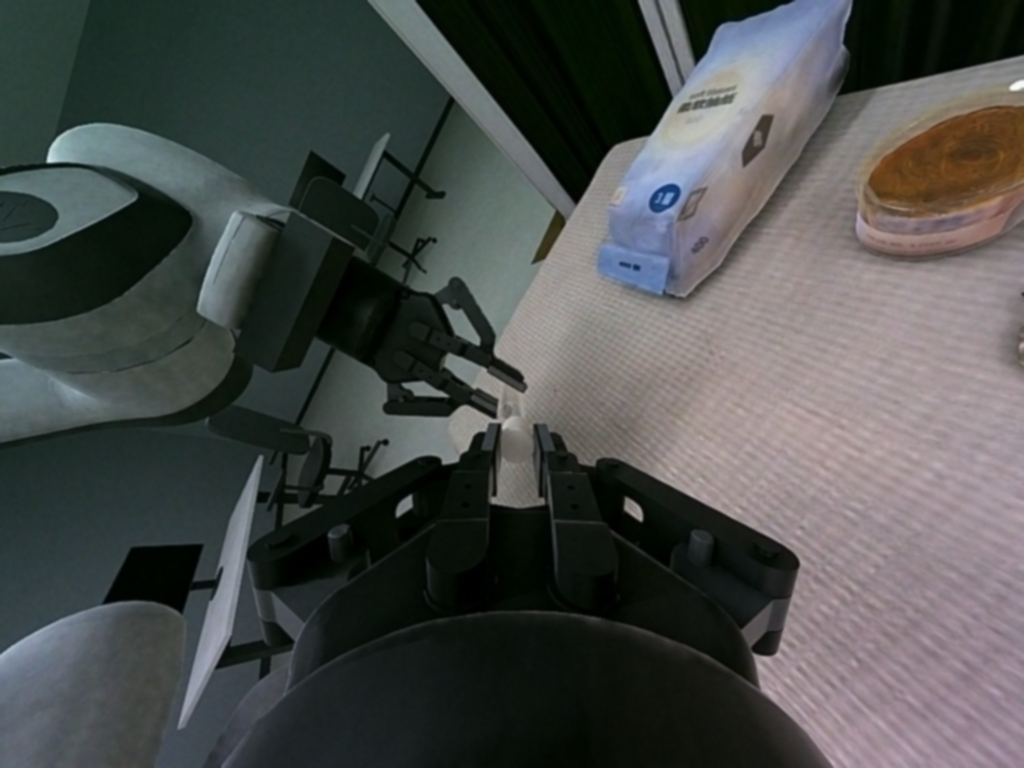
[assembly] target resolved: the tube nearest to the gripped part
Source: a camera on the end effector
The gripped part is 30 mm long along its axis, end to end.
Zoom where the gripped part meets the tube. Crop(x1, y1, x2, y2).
crop(460, 360, 560, 460)
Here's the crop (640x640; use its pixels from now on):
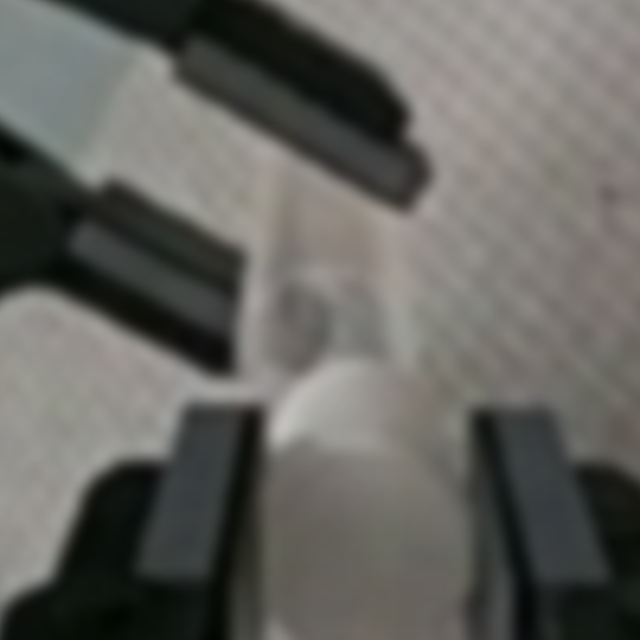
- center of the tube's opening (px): [326, 354]
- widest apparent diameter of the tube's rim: 159 px
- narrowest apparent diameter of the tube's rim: 151 px
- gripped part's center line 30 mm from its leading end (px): [362, 556]
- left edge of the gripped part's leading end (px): [276, 439]
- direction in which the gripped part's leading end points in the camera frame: [0.01, -0.18, 0.98]
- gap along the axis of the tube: 26 mm
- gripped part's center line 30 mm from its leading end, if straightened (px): [369, 560]
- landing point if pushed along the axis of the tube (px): [354, 355]
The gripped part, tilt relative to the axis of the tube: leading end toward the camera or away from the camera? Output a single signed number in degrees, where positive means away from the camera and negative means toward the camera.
1
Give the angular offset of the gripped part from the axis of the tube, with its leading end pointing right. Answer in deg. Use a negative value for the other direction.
1
